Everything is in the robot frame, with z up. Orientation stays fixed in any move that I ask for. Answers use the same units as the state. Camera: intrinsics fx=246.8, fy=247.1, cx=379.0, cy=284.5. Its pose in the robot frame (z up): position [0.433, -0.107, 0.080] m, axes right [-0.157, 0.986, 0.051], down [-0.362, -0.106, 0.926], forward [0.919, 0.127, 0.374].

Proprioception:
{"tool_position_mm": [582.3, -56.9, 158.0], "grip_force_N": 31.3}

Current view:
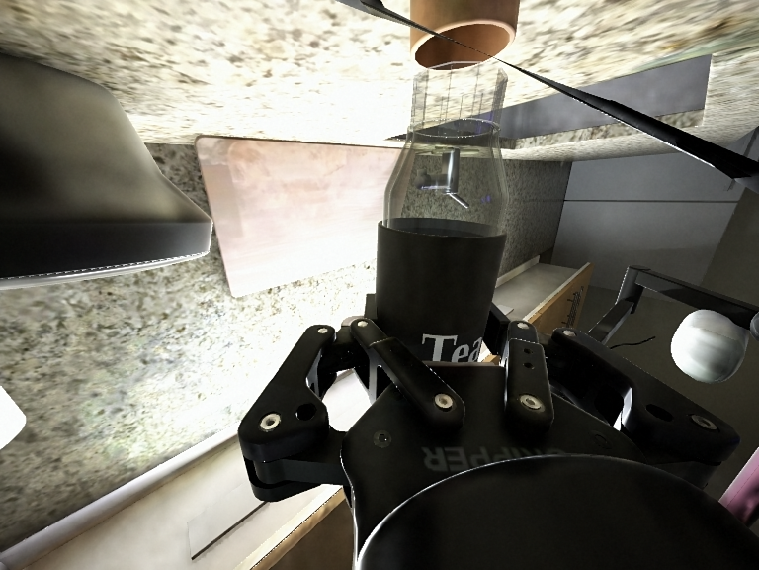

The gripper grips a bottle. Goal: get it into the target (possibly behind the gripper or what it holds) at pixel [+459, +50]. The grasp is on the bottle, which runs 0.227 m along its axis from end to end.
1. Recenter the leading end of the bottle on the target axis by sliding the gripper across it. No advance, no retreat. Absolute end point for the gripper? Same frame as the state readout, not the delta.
[594.3, -51.5, 158.0]
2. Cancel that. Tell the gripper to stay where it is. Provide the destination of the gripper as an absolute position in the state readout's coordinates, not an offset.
[582.3, -56.9, 158.0]
